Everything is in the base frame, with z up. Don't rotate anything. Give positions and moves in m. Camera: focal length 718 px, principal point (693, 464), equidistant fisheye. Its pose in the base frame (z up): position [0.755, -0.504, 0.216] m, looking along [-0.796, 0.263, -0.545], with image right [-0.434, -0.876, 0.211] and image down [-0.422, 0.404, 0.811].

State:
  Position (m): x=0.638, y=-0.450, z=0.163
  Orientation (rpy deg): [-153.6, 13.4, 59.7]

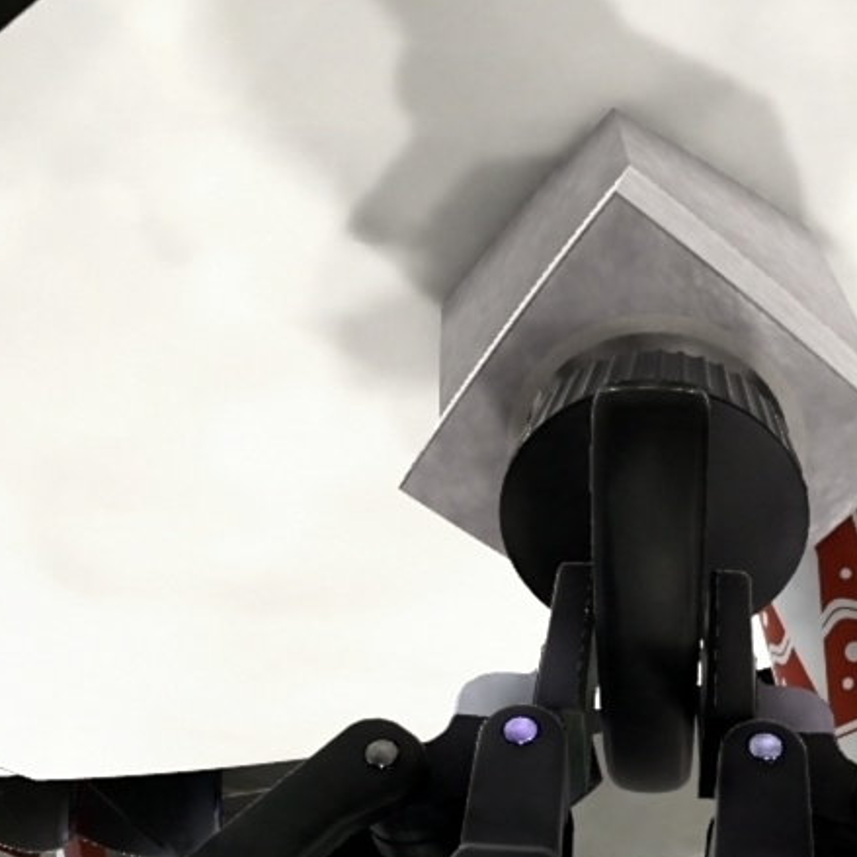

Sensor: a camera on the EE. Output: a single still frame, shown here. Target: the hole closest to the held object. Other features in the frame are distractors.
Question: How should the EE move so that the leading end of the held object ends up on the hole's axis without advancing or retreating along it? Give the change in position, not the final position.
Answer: x=-0.003, y=0.003, z=0.002
